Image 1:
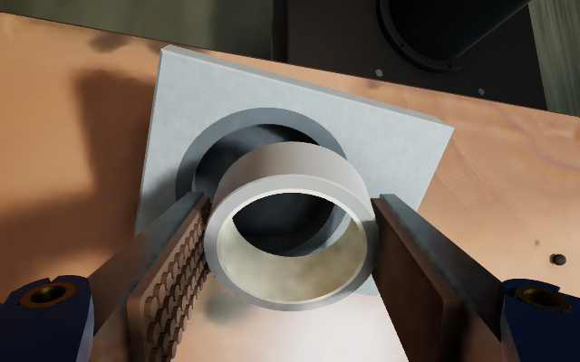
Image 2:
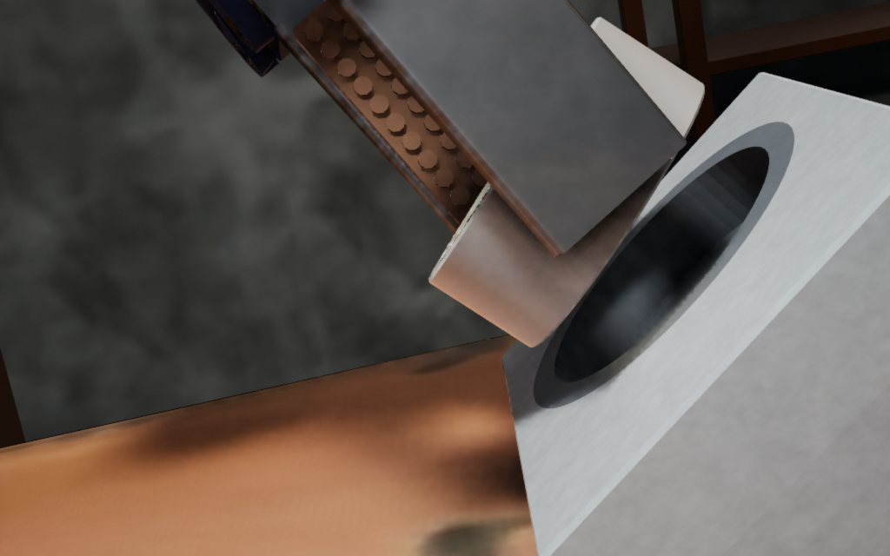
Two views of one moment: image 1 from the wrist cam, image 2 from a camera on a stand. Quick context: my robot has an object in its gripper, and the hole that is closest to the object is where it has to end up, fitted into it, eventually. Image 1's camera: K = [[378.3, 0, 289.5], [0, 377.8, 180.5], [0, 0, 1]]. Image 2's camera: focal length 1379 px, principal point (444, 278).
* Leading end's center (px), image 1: (291, 210)
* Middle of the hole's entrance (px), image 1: (266, 194)
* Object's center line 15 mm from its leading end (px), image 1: (291, 243)
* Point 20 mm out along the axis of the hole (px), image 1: (271, 226)
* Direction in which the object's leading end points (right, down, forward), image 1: [0.00, -0.51, 0.86]
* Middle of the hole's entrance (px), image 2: (657, 263)
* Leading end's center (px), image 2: (615, 217)
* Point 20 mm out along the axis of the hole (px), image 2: (560, 178)
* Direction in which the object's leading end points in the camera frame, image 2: [0.84, 0.54, 0.03]
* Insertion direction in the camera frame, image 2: [0.76, 0.64, 0.14]
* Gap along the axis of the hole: 11.0 mm
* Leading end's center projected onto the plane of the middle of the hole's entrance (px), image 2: (670, 265)
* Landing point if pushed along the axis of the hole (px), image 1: (287, 194)

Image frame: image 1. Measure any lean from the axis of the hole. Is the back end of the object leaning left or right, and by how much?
Left, 8°

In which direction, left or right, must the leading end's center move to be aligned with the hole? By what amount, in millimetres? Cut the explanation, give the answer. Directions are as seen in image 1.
Left, 6.6 mm

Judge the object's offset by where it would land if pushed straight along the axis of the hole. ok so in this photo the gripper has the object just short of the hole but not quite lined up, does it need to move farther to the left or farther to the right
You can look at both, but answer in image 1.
farther to the left

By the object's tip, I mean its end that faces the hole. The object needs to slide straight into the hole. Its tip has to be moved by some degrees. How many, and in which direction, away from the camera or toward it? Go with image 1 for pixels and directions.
5 degrees, away from the camera.

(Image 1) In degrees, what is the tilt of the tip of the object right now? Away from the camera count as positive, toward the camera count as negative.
-5°

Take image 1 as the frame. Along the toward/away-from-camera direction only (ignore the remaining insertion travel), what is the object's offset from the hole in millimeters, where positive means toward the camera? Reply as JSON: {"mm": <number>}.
{"mm": -1.8}

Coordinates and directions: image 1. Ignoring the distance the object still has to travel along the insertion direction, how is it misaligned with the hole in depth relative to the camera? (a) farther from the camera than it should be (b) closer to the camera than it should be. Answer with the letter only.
a
